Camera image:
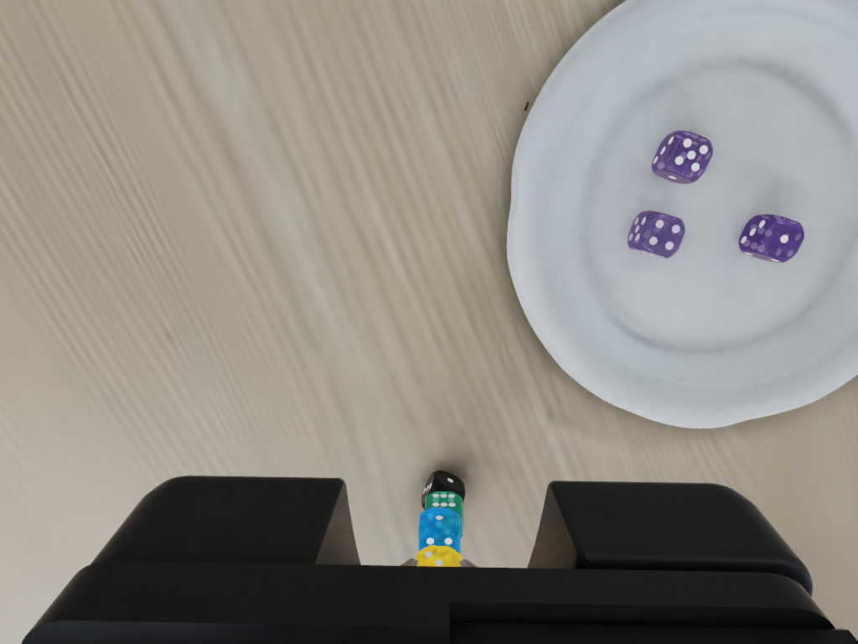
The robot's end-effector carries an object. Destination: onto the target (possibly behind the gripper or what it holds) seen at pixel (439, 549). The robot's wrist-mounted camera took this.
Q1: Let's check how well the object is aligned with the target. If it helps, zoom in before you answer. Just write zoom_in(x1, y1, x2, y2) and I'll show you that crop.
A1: zoom_in(390, 510, 490, 610)
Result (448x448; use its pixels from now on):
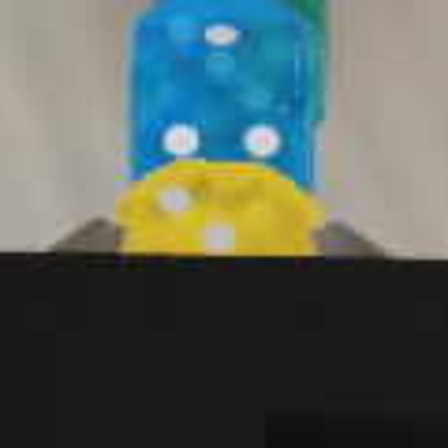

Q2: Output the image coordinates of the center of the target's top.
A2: [222, 177]

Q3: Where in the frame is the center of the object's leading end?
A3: [216, 223]

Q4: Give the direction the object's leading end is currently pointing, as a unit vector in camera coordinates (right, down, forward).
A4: [0.02, -0.40, 0.91]

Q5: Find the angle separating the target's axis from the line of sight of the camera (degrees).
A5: 36°

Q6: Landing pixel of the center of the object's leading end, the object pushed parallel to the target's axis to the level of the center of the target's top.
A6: [215, 155]

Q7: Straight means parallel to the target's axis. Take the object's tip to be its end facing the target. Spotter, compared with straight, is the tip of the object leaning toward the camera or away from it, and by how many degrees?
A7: Toward the camera, 13°

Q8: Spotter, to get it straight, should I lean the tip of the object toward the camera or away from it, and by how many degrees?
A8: Away from the camera, 13°

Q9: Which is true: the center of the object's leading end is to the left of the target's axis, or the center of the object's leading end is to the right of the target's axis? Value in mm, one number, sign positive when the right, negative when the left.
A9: 0

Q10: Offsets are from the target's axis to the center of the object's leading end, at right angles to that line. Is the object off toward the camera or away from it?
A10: toward
